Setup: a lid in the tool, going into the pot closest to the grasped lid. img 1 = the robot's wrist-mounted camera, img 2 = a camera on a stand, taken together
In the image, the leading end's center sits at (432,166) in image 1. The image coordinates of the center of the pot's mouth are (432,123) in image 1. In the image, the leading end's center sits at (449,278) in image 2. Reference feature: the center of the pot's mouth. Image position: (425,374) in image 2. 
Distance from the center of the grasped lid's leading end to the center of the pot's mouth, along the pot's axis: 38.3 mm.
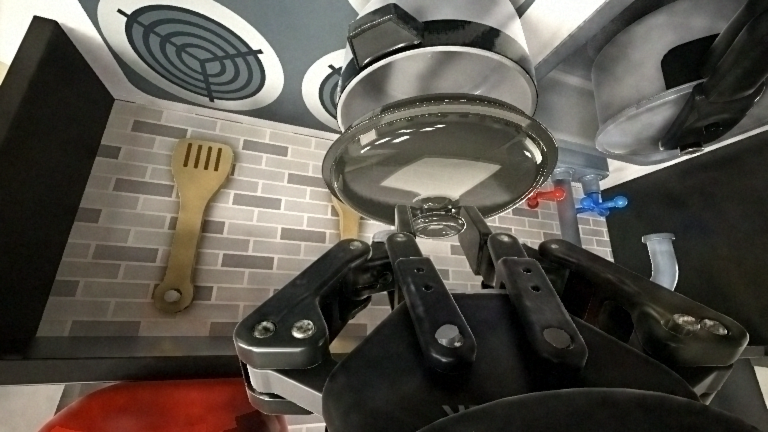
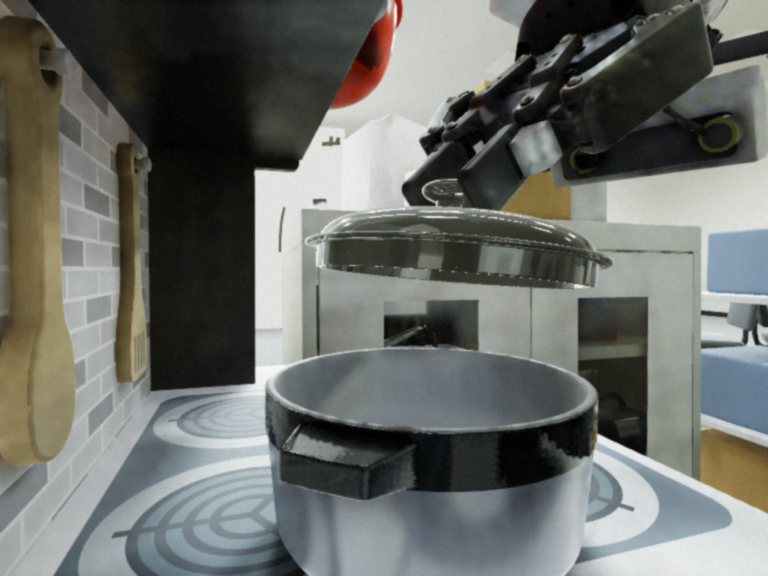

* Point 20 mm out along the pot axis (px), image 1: (433,151)
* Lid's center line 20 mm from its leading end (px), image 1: (434,198)
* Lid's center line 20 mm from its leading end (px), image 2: (453,231)
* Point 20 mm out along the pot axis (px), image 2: (426,325)
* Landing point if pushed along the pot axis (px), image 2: (448,368)
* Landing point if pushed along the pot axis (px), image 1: (431,108)
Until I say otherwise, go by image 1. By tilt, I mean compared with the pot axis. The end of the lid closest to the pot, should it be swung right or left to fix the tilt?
It should be swung right.
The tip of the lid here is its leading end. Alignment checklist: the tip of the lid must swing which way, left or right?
right
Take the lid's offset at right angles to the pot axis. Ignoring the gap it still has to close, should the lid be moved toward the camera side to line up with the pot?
No
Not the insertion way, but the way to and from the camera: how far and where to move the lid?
16.0 mm farther from the camera
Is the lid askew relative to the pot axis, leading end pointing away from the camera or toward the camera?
Away
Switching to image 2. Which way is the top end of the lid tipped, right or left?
It's tipped right.
